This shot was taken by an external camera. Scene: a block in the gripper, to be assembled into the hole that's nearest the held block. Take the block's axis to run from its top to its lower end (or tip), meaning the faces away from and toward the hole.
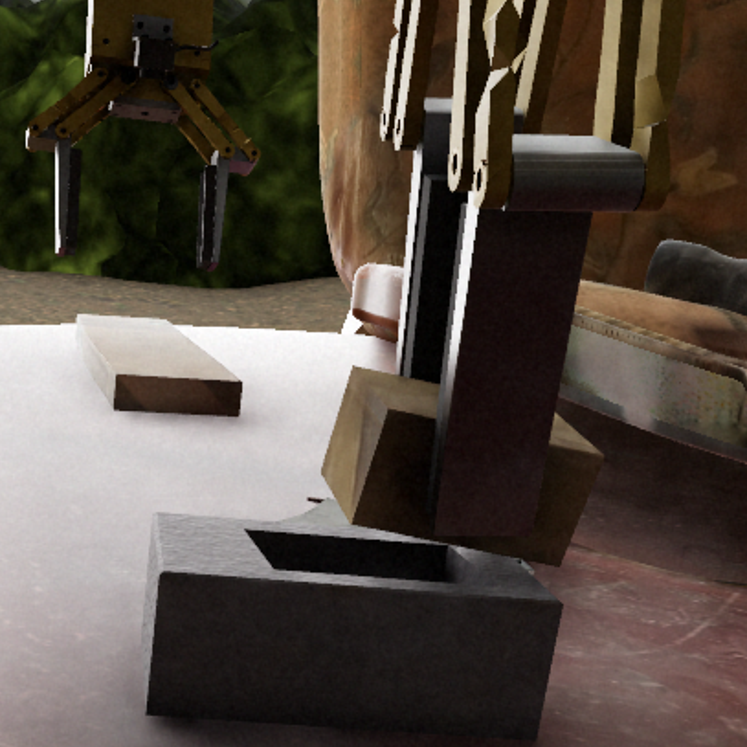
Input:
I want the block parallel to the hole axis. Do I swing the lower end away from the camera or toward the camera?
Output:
Toward
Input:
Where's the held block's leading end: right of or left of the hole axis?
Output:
Right
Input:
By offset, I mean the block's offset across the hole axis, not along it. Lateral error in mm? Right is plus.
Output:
14.4 mm
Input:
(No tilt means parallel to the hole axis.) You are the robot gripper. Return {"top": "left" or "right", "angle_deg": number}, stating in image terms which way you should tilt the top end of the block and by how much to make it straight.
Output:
{"top": "left", "angle_deg": 9.2}
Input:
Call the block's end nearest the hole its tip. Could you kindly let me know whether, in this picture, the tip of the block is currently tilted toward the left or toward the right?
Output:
The tip is tilted toward the left.
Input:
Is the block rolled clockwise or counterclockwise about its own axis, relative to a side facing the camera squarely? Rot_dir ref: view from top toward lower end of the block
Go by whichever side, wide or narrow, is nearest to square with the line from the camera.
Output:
Counterclockwise
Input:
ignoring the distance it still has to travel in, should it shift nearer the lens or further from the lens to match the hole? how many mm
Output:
nearer the lens, 11.7 mm
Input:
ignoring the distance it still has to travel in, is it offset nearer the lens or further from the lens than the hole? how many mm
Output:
further from the lens, 11.7 mm
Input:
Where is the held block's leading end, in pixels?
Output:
(435, 518)
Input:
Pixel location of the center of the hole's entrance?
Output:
(366, 556)
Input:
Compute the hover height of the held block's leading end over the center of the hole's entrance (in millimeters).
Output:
8.7 mm
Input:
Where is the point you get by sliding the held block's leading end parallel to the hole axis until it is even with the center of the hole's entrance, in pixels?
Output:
(429, 552)
